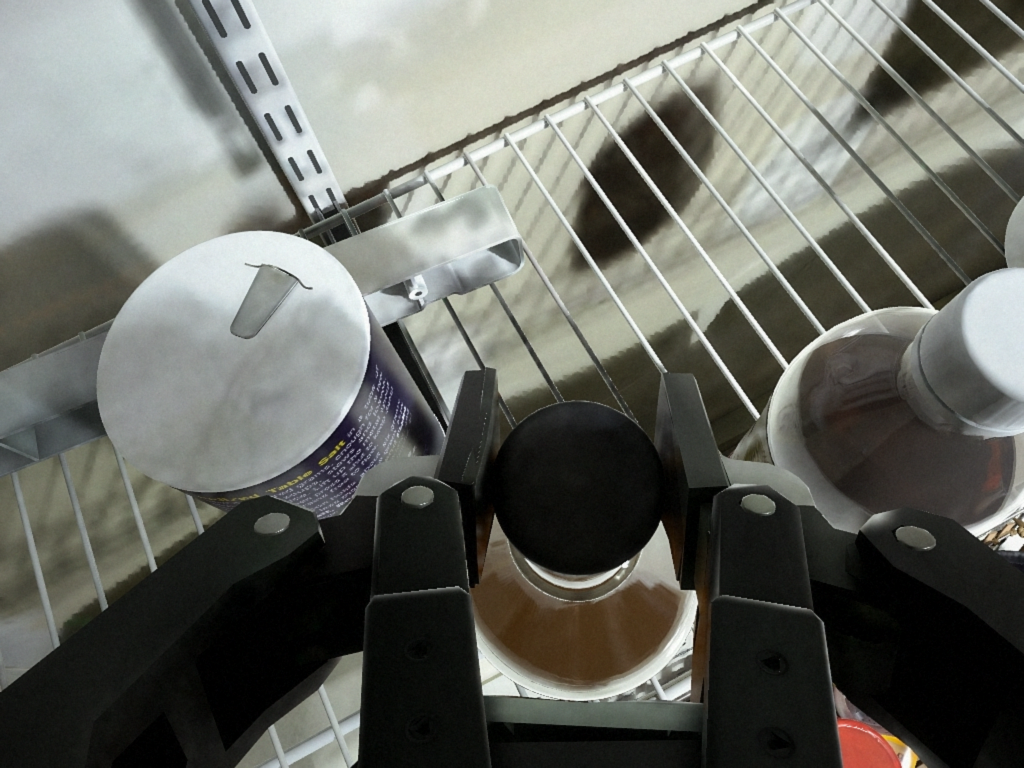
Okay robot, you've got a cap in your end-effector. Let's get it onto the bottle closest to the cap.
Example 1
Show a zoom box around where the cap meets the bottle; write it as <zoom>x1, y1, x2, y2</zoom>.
<zoom>450, 360, 750, 660</zoom>
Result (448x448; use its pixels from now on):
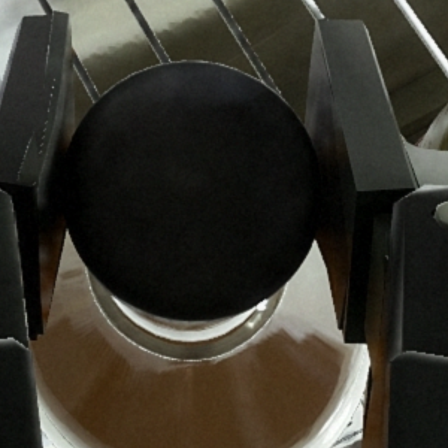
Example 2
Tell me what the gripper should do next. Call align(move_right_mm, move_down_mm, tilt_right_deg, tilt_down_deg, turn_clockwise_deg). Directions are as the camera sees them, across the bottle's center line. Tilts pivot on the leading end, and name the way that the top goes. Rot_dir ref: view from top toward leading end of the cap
align(-0.3, 2.1, -1, -7, 0)
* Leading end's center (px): (188, 197)
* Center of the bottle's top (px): (187, 237)
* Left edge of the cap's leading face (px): (66, 199)
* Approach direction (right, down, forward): [0.08, 0.37, 0.93]
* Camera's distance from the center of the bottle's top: 15.2 cm
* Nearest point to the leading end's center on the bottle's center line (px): (187, 215)
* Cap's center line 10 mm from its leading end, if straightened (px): (188, 177)
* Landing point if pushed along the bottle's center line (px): (188, 221)
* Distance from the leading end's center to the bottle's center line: 2.2 mm
